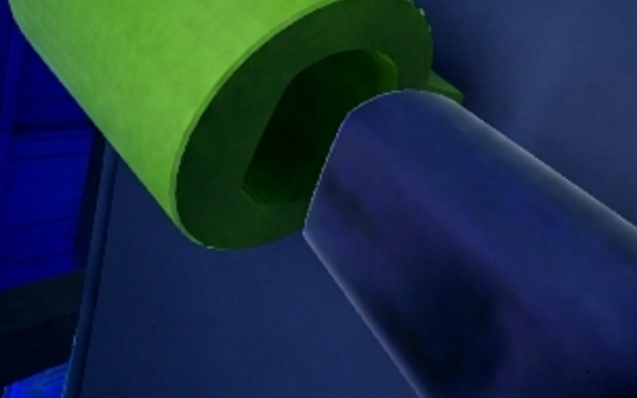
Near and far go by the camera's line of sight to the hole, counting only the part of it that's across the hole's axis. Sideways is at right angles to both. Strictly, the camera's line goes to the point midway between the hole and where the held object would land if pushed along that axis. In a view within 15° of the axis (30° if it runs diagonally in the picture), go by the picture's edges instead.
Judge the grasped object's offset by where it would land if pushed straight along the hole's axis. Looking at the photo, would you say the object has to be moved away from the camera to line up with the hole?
No

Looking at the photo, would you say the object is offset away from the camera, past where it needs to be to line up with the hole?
Yes

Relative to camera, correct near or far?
Near

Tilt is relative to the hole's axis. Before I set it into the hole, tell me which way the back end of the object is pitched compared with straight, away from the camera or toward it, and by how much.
Toward the camera by 19°

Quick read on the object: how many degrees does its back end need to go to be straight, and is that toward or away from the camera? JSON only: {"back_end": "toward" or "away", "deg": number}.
{"back_end": "away", "deg": 19}

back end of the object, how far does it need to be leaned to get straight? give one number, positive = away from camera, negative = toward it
+19°

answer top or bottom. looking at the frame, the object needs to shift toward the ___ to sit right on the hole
bottom
